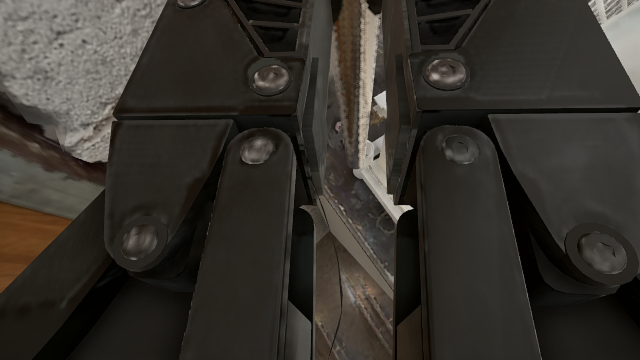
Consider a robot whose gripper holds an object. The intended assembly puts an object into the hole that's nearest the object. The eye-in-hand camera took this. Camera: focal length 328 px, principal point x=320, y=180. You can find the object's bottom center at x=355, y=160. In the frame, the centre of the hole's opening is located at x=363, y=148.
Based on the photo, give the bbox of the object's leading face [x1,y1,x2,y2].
[346, 151, 364, 169]
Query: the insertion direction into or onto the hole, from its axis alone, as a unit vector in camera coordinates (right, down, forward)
[0.11, 0.34, 0.93]
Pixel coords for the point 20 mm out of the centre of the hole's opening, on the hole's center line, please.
x=363, y=138
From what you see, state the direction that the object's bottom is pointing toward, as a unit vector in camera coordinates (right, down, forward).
[0.11, 0.15, 0.98]
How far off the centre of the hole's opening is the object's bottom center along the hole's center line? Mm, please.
13.3 mm
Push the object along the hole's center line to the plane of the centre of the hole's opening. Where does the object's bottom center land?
x=356, y=166
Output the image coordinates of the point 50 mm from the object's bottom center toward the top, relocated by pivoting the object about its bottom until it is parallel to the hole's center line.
x=355, y=133
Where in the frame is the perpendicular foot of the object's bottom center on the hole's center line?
x=363, y=142
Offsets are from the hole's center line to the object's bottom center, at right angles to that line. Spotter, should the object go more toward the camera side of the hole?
No
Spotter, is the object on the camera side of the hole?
Yes
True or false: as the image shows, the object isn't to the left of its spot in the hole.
False
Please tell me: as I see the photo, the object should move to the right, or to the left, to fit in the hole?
To the right
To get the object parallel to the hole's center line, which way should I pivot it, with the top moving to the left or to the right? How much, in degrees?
0°
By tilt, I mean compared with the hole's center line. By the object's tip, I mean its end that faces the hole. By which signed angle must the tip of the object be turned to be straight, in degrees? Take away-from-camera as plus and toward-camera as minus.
-11°
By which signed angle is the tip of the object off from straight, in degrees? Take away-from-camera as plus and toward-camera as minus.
+11°
